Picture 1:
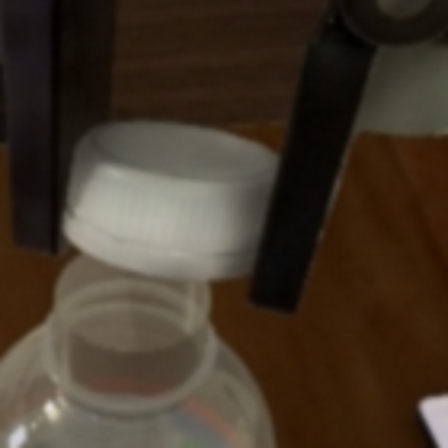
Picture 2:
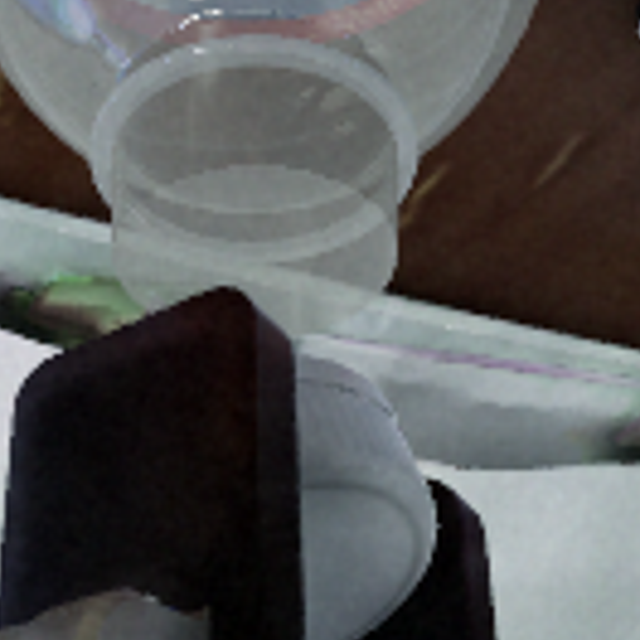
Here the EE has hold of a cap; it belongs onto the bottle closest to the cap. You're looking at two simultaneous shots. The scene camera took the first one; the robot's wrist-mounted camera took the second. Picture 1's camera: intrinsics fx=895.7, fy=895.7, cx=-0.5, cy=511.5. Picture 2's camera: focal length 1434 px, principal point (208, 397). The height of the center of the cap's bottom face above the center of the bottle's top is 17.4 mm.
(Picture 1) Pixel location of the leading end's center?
(165, 237)
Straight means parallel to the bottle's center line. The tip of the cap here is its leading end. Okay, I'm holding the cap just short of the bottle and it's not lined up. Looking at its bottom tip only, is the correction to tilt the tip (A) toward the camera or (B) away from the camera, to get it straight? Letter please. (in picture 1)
B
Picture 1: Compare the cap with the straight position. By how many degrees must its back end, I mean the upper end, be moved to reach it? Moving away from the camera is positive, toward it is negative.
-21°
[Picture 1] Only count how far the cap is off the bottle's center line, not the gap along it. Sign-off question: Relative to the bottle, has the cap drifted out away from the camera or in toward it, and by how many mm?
In toward the camera, 6.6 mm
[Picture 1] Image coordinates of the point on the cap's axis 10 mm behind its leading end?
(180, 162)
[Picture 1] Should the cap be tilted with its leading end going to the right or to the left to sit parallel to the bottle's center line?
right
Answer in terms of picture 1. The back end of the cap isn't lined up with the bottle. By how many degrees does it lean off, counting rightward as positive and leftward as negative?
+5°
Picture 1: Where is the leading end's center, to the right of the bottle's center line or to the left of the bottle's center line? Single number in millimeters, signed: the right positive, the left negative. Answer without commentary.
3.8
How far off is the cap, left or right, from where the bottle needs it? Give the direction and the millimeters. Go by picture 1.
3.8 mm right
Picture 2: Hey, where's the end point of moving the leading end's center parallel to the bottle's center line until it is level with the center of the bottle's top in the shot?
(234, 310)
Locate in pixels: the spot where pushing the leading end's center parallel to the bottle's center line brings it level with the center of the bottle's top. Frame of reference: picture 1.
(153, 326)
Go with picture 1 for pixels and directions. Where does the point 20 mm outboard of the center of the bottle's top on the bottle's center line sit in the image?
(142, 188)
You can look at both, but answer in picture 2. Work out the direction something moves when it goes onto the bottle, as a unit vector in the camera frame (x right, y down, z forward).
[0.01, -0.85, 0.53]
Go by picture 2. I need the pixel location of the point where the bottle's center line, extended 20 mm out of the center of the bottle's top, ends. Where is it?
(256, 462)
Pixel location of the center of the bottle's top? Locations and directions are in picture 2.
(254, 260)
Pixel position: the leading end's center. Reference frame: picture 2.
(234, 479)
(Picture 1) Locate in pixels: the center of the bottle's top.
(132, 293)
